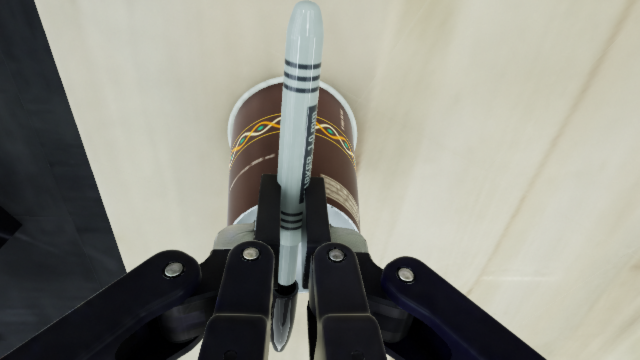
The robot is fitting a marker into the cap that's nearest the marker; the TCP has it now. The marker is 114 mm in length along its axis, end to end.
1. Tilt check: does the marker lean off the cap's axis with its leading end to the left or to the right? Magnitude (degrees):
Right, 1°

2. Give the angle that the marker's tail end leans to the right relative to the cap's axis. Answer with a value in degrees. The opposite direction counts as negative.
-1

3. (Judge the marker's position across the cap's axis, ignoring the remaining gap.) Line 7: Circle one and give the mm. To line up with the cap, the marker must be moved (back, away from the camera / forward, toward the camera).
Forward, toward the camera, 1.9 mm

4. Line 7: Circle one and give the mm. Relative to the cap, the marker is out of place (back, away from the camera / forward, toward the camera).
Back, away from the camera, 1.9 mm

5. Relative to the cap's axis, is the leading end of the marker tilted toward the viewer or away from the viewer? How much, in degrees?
0°

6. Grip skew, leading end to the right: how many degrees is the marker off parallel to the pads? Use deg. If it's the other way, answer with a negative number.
0

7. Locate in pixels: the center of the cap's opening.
(285, 286)

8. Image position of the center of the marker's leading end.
(285, 277)

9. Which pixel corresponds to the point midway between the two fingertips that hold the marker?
(292, 195)

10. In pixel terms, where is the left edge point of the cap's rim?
(273, 285)

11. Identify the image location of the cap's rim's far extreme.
(285, 277)

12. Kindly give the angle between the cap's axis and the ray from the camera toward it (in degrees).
38°

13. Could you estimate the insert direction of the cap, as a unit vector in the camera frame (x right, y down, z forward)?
[-0.12, 0.82, 0.56]

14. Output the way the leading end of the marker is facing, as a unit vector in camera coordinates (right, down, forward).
[-0.11, 0.82, 0.56]

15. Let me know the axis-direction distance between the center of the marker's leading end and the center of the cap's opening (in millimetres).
3.8 mm

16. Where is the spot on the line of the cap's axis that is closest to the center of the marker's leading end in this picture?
(285, 280)

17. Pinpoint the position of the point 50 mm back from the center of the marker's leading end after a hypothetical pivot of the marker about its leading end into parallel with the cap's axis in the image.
(294, 189)

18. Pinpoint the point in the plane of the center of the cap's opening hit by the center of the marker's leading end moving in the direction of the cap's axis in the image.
(285, 282)
